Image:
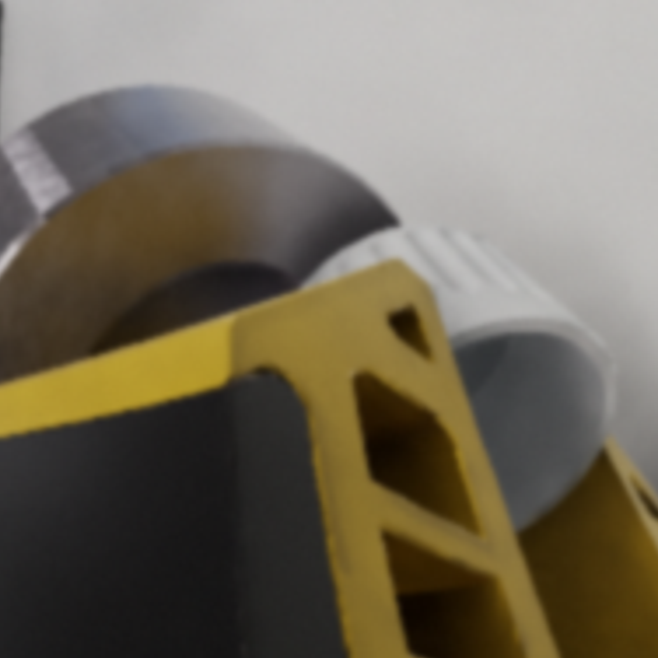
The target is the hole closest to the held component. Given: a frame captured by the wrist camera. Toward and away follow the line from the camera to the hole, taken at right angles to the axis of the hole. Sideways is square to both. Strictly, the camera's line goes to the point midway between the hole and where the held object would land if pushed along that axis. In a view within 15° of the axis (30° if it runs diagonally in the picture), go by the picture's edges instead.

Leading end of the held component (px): [399, 335]
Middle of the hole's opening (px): [215, 394]
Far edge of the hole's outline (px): [296, 458]
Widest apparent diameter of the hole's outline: 286 px
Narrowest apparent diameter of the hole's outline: 227 px
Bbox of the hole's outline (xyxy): [74, 261, 340, 510]
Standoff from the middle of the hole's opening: 4.1 mm
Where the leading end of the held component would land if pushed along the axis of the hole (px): [378, 319]
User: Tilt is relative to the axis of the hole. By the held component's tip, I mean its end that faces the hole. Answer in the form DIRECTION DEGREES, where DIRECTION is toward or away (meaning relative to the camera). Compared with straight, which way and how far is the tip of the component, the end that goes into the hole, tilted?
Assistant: away 5
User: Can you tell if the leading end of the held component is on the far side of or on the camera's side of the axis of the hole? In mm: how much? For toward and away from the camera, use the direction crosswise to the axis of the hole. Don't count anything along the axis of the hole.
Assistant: Far side, 9.6 mm
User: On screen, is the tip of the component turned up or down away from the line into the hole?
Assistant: up
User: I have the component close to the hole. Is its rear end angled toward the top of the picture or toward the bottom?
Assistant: Bottom
